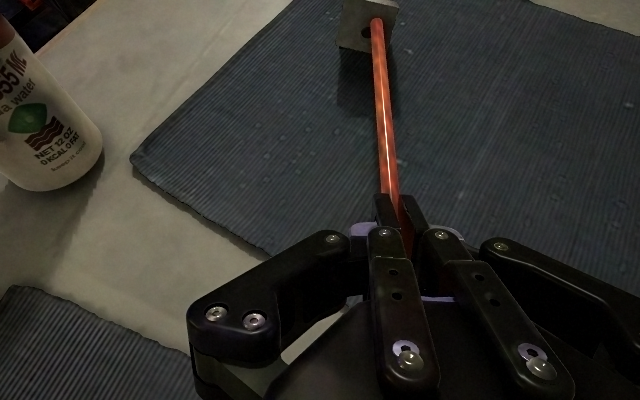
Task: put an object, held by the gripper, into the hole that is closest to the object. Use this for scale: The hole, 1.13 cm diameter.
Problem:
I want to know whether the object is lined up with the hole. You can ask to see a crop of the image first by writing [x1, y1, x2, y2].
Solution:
[340, 0, 440, 100]
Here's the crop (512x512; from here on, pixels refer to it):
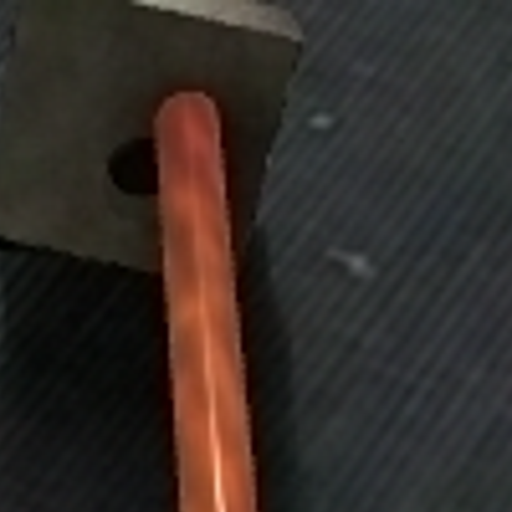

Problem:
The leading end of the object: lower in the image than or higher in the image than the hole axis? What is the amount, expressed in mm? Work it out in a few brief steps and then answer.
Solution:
Leading end at (186, 119), hole at (140, 181)
Gap along the axis ≈ 3.9 mm
Pushed straight in, it lands at (186, 115)
Its miss has a component of 66.5 px up in the image
Scale that way ≈ 7.69 px/mm
Offset = 66.5 / 7.69 = 8.6 mm
Answer: higher, 8.6 mm

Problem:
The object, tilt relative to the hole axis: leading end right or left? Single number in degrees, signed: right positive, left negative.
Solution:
-5

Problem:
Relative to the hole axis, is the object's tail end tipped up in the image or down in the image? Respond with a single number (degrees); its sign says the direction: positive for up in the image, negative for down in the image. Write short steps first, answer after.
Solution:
Leading end at (186, 119)
50 mm back along its center line: (205, 345)
If it were straight, that would be at (186, 179)
The difference has a component of 173.5 px down in the image
At about 8.79 px/mm, that's 173.5 / 8.79 = 19.7 mm
Its tail end leans asin(19.7 / 50) = 23° that way, so its leading end points up in the image
Answer: -23

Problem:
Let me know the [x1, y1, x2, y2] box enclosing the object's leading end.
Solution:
[155, 89, 217, 148]

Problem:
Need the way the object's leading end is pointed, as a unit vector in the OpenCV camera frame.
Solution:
[0.04, -0.83, 0.55]

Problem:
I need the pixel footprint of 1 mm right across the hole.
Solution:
7.0

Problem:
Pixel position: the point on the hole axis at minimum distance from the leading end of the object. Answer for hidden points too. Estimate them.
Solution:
(139, 185)
